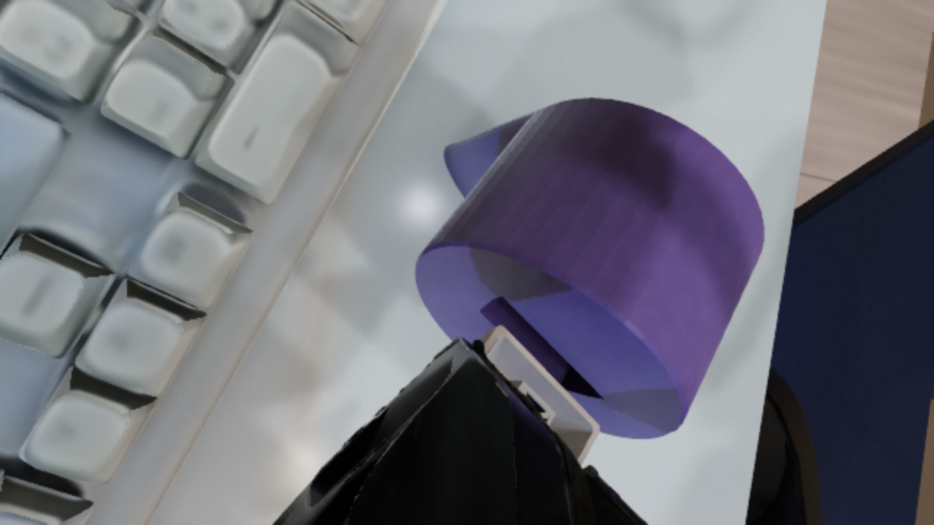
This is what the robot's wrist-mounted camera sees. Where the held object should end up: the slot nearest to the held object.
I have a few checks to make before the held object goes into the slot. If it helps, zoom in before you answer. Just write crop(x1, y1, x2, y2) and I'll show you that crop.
crop(360, 210, 650, 500)
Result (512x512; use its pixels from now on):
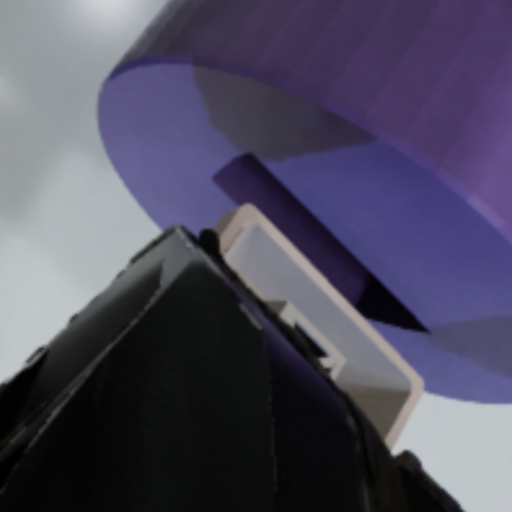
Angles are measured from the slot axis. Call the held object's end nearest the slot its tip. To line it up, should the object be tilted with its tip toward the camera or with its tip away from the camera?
Tilt it 3° with its tip toward the camera.
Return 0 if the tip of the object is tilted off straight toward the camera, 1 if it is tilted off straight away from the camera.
1
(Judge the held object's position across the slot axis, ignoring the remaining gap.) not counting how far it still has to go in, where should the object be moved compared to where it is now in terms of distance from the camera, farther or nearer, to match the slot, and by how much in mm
farther, 2.2 mm
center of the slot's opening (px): [311, 247]
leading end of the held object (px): [308, 295]
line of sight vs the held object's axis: 67 deg
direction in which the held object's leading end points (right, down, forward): [0.53, -0.70, 0.48]
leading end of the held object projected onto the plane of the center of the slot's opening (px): [335, 250]
